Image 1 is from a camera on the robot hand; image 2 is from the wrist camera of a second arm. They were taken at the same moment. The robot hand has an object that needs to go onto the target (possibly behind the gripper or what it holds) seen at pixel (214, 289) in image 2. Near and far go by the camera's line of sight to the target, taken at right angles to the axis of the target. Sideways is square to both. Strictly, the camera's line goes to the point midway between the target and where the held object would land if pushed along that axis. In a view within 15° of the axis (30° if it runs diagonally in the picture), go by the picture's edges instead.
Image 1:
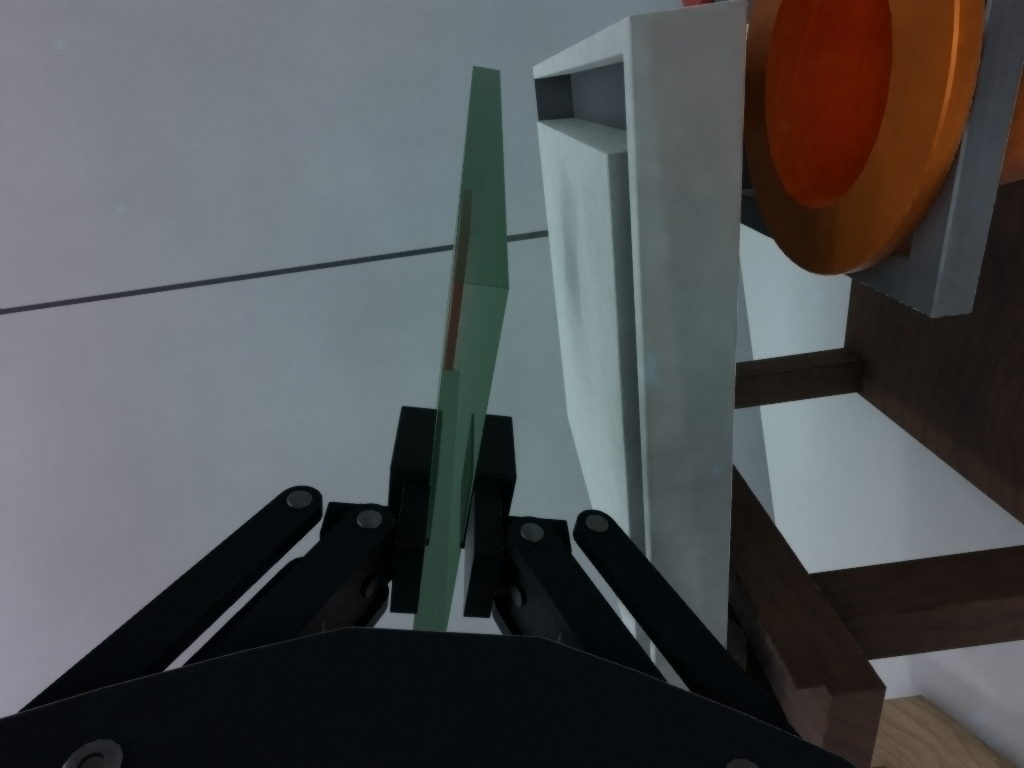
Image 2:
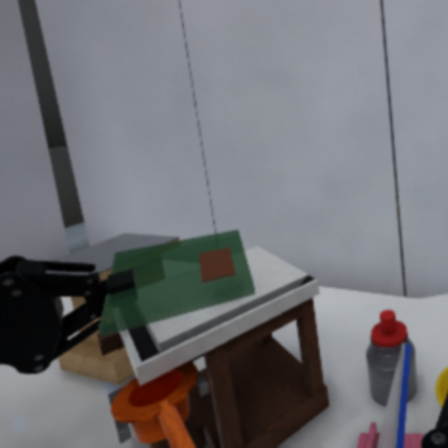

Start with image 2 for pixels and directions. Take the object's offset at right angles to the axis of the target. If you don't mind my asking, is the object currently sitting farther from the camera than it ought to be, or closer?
closer

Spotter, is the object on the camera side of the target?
Yes

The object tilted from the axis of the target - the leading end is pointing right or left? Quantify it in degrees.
2 degrees left

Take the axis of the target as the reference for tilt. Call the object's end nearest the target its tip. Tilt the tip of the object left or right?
Right

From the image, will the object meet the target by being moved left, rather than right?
No

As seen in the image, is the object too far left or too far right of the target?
Too far left

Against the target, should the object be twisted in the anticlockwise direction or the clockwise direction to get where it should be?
anticlockwise

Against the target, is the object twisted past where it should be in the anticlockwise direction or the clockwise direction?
clockwise

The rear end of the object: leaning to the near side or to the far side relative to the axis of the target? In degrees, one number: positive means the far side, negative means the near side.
-16

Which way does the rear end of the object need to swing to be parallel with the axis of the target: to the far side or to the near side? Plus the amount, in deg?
16 degrees to the far side

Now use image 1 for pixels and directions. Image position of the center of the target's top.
(579, 331)

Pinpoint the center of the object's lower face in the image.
(473, 343)

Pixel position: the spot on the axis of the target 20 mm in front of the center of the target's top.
(508, 341)

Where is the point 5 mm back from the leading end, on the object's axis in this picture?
(451, 341)

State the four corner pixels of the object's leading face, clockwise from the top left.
(500, 69), (509, 288), (441, 658), (460, 362)

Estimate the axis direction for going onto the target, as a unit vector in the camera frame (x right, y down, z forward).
[0.99, -0.14, -0.01]

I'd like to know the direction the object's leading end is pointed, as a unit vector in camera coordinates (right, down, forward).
[0.99, 0.11, 0.12]

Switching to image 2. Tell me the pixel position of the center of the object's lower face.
(183, 275)

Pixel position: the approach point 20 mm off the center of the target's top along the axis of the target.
(210, 269)

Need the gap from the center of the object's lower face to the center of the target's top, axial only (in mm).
28

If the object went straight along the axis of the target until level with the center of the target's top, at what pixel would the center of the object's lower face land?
(188, 305)

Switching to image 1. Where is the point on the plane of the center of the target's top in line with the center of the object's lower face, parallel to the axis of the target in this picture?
(592, 327)

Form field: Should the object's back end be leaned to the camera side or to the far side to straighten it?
The back end should be leaned 7° to the far side.

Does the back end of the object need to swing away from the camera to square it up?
Yes
